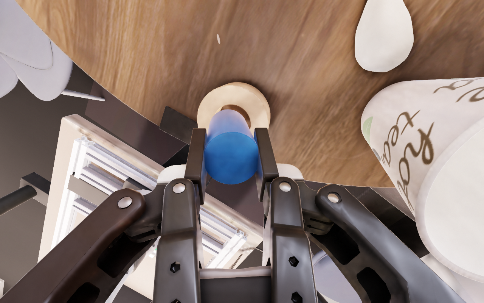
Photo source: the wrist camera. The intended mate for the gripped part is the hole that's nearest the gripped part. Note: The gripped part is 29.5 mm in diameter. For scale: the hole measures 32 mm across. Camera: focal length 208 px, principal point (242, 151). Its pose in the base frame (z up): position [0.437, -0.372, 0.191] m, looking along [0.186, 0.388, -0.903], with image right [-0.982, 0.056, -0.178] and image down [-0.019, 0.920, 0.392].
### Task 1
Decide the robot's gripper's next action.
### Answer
Tilt the gripped part's back end 15.8 degrees left, pivoting on its leading end. Then slide it straight in.

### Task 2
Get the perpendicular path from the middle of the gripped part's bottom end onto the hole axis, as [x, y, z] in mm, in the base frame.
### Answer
[0.0, -0.1, 0.0]

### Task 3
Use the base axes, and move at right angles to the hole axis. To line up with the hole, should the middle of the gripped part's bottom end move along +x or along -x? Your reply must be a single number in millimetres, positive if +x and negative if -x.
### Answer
0

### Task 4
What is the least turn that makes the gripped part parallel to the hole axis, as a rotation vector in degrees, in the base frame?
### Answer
[-1, 16, 0]
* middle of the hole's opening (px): (231, 123)
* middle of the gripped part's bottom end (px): (228, 128)
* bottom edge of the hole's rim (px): (232, 141)
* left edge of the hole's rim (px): (213, 122)
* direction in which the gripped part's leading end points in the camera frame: [-0.10, -0.37, 0.92]
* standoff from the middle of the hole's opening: 12 mm
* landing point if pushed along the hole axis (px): (231, 123)
